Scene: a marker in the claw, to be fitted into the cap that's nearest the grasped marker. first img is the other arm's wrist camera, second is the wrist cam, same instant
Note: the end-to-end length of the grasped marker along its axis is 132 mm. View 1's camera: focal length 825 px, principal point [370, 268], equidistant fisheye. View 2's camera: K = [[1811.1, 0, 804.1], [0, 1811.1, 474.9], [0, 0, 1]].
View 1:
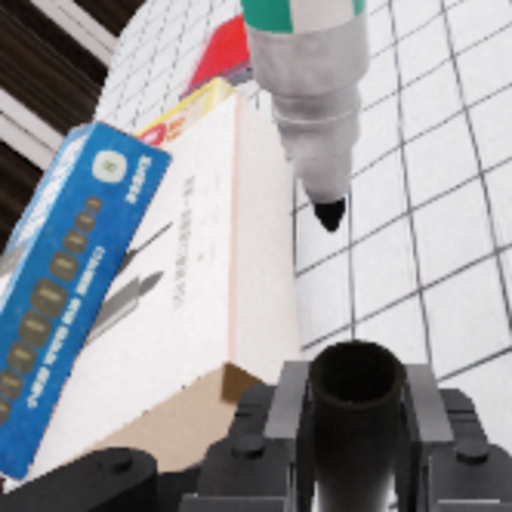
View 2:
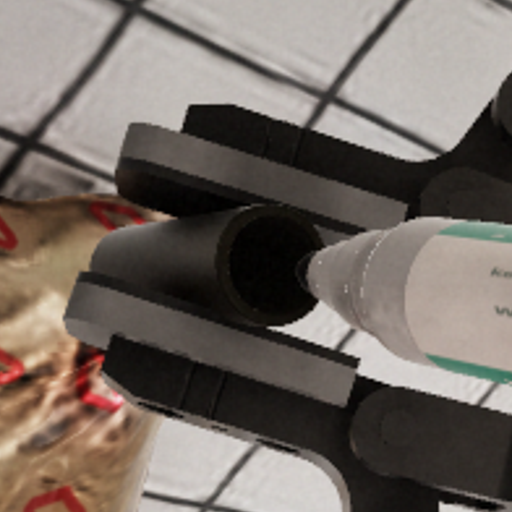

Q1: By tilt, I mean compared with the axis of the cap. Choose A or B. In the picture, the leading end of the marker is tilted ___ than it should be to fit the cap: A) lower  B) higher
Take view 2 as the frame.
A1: B
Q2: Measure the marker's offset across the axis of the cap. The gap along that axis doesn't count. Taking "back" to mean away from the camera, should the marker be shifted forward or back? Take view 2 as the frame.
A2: back
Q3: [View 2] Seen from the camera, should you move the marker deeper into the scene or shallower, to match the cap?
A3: Deeper
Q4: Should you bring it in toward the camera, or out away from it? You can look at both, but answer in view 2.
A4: Out away from it
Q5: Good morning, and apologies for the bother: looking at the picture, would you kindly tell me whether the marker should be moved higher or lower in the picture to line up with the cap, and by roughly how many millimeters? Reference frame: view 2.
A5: Higher, by 1 mm
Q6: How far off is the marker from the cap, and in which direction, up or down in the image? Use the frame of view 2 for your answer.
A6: 1 mm down
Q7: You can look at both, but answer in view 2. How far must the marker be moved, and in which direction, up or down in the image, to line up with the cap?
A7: 1 mm up
